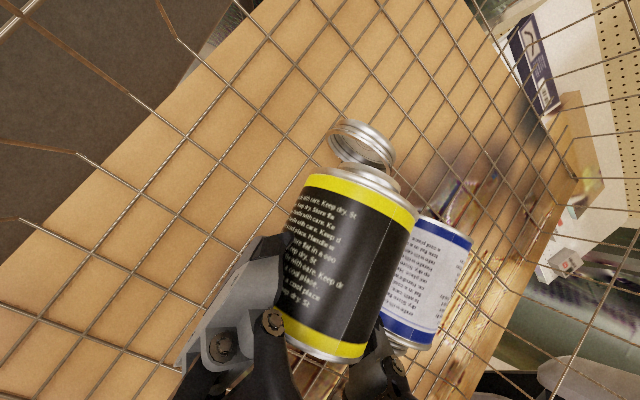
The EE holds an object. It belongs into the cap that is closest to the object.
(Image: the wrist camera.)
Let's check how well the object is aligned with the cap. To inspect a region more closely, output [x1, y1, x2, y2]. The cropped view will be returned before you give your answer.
[170, 40, 470, 340]
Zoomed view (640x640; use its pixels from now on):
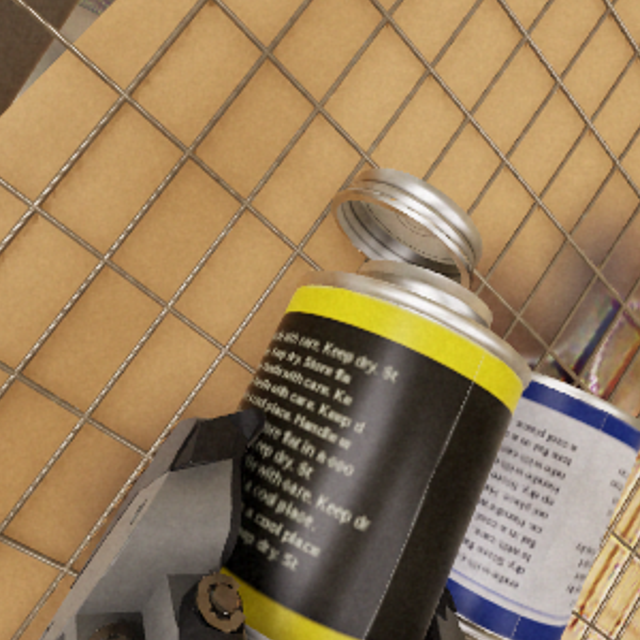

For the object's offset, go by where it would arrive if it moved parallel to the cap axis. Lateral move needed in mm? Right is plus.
-14.2 mm

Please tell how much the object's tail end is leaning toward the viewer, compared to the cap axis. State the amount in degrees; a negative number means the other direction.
2

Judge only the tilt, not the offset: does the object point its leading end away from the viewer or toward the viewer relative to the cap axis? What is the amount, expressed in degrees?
2° away

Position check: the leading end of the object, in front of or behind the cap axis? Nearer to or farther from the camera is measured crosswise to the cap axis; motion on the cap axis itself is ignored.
in front

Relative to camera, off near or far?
Near

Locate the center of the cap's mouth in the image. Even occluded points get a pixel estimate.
(396, 249)

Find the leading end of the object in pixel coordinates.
(423, 297)

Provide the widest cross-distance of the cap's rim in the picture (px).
146

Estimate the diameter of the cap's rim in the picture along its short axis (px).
54

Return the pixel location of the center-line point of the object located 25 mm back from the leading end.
(387, 375)

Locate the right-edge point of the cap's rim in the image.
(458, 288)

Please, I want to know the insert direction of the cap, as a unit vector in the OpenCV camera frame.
[0.56, -0.82, 0.12]

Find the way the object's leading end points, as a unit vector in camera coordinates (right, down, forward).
[0.43, -0.89, 0.16]

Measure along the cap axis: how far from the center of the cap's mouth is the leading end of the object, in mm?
9.7 mm

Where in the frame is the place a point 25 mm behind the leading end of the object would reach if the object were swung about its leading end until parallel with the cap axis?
(375, 369)
